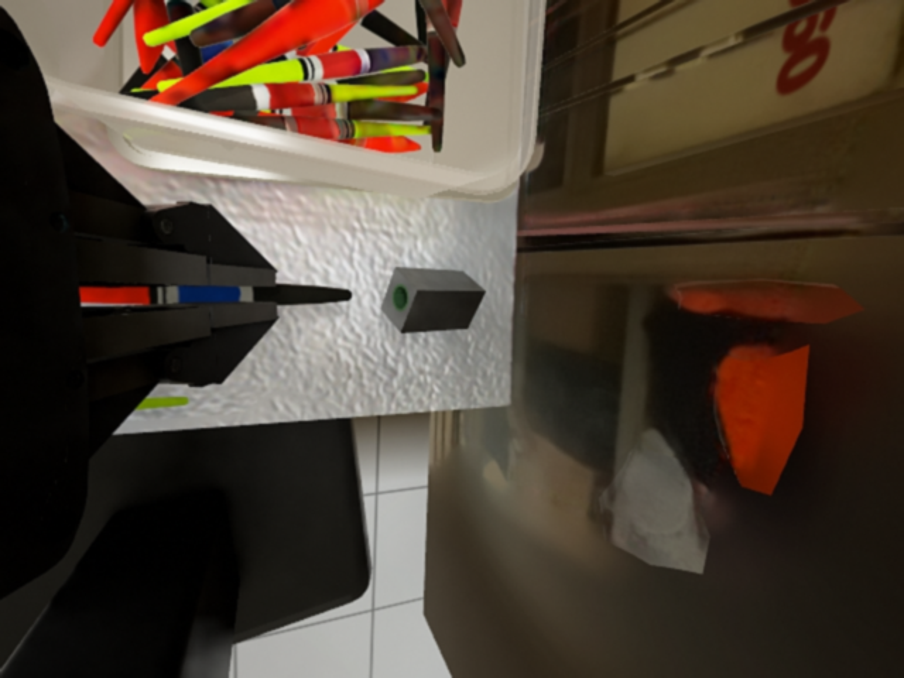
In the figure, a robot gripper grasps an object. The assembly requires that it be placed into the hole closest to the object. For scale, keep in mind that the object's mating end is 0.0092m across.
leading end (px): (350, 295)
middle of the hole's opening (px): (400, 297)
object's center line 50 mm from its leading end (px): (227, 294)
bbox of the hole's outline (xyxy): [393, 286, 407, 308]
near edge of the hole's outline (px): (407, 297)
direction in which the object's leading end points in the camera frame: [0.76, -0.06, 0.64]
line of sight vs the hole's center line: 54°
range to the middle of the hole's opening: 20.8 cm
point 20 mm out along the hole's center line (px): (363, 297)
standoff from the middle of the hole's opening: 24 mm
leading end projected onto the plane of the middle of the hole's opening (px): (395, 295)
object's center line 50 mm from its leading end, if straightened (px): (229, 294)
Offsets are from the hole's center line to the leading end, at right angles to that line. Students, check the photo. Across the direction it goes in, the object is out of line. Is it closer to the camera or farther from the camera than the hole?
Farther
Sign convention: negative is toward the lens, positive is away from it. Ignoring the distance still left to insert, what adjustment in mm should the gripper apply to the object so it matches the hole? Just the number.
-4
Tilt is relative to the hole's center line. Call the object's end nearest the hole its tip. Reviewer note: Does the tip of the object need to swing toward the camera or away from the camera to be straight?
The tip needs to swing 3° away from the camera.
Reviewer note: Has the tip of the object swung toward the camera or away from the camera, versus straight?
The tip has swung 3° toward the camera.
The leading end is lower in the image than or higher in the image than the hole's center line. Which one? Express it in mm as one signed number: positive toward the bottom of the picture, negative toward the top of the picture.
-1
